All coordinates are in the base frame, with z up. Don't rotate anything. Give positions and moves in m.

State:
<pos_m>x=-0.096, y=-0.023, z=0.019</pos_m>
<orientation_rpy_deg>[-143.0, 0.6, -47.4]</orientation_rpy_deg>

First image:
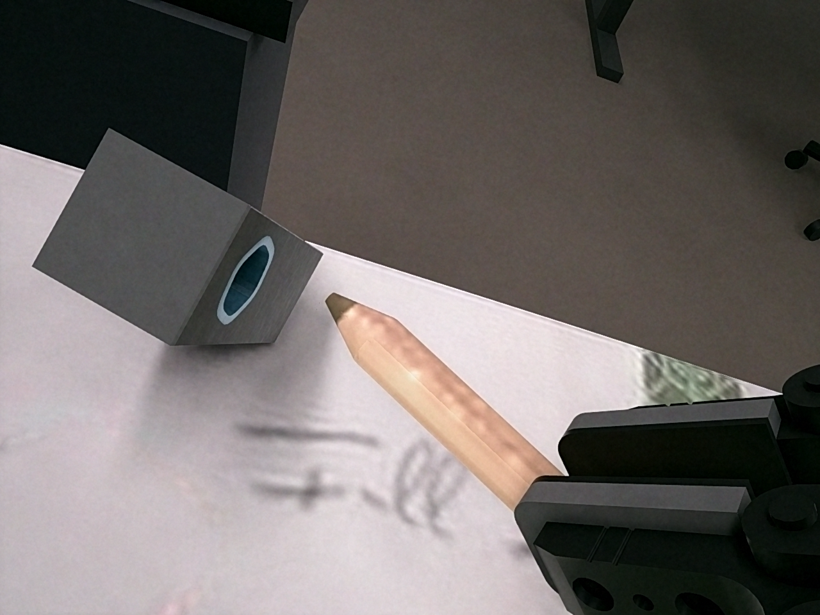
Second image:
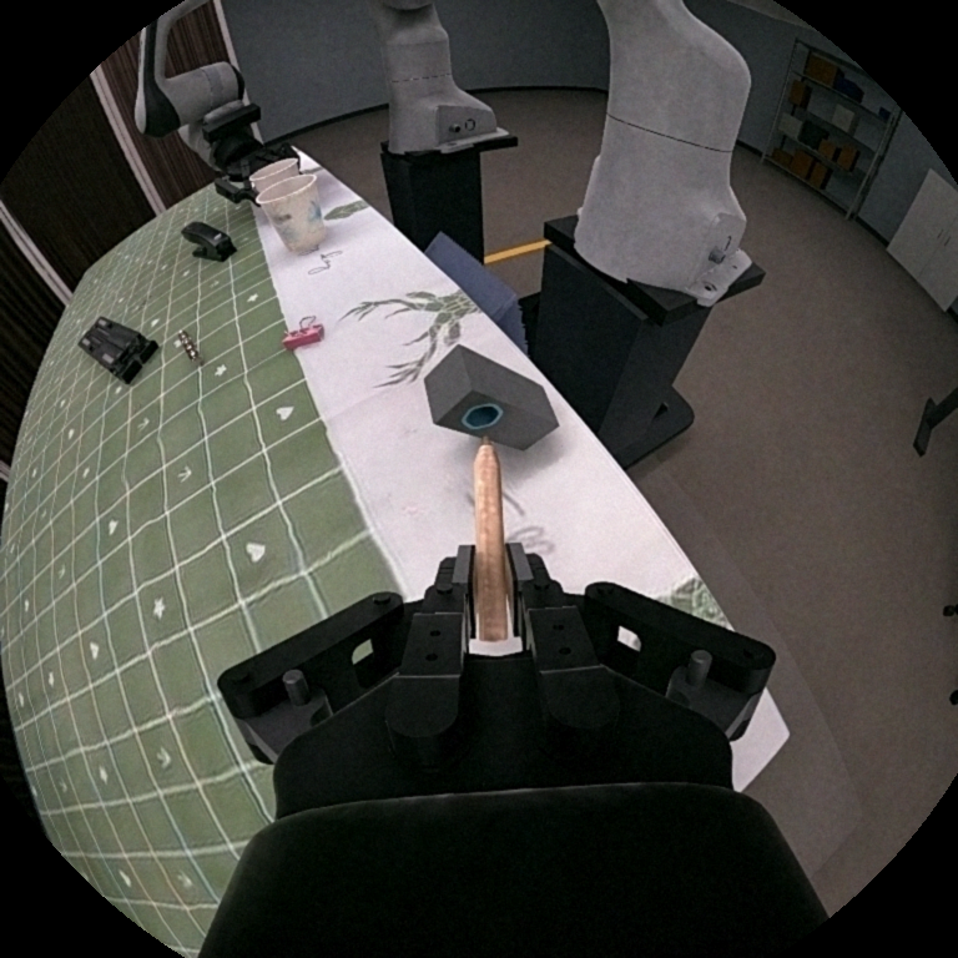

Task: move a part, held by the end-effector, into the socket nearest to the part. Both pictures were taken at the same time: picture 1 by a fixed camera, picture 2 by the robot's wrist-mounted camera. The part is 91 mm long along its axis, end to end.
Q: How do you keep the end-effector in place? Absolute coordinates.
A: x=-0.096, y=-0.023, z=0.019
